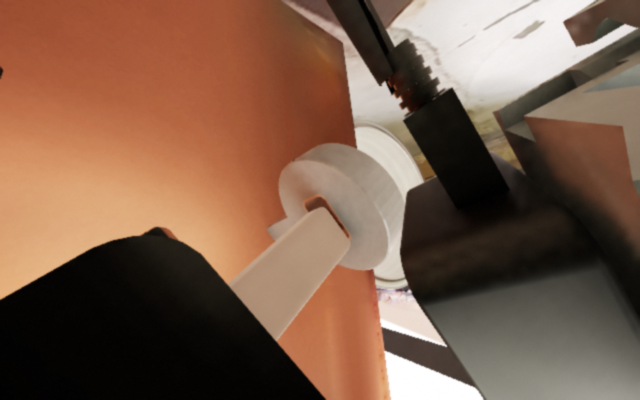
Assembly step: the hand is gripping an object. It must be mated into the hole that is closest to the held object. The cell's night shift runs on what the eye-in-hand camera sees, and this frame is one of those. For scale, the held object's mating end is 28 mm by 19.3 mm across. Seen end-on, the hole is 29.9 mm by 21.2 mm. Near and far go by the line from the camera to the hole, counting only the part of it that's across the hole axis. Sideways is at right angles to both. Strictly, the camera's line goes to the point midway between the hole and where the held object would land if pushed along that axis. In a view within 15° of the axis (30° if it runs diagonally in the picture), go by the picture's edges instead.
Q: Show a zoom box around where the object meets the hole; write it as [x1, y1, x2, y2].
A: [220, 150, 400, 330]
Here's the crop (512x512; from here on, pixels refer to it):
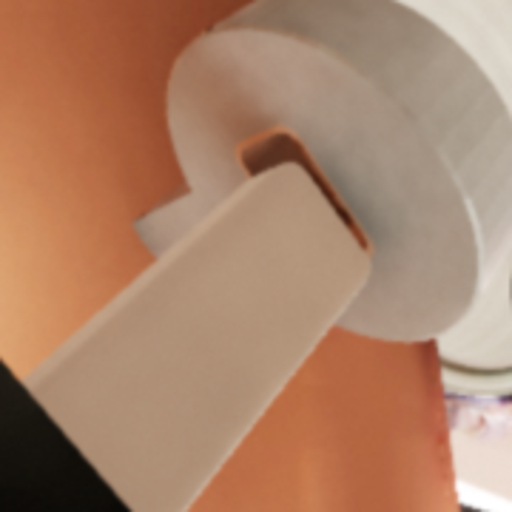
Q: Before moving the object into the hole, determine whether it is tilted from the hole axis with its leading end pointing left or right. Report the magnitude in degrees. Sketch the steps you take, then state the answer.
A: Leading end at [314, 218]
50 mm back along its center line: [127, 416]
If it were straight, that would be at [126, 416]
The difference has a component of 1.0 px right
At about 6.63 px/mm, that's 1.0 / 6.63 = 0.2 mm
Its rear end leans asin(0.2 / 50) = 0° that way
Answer: 0 degrees
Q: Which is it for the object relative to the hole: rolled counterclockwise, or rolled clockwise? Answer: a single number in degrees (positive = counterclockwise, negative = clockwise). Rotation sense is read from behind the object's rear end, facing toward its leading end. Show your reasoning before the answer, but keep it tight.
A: Across its leading end, its midline runs from [276, 166] to [352, 268]
Matched to the hole, that would run from [278, 165] to [350, 268]
So it's rolled about 2° counterclockwise
Answer: 2
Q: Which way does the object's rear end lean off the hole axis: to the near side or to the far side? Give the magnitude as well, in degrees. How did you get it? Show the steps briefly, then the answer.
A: If it were straight, the object would be seen about 57° from end-on
It's seen about 56° from end-on
Its rear end leans 57 - 56 = 1° to the near side, so its leading end points to the far side
Answer: near side, 1 degree
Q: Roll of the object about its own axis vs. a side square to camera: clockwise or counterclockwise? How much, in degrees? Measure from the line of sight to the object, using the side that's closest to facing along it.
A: clockwise, 18 degrees
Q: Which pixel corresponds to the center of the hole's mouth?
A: [300, 200]
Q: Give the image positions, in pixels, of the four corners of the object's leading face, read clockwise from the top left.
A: [254, 176], [301, 155], [380, 263], [326, 273]
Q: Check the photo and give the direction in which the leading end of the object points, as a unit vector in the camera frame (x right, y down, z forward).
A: [0.60, -0.53, 0.60]
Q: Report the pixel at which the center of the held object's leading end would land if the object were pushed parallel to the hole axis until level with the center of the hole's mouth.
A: [321, 211]
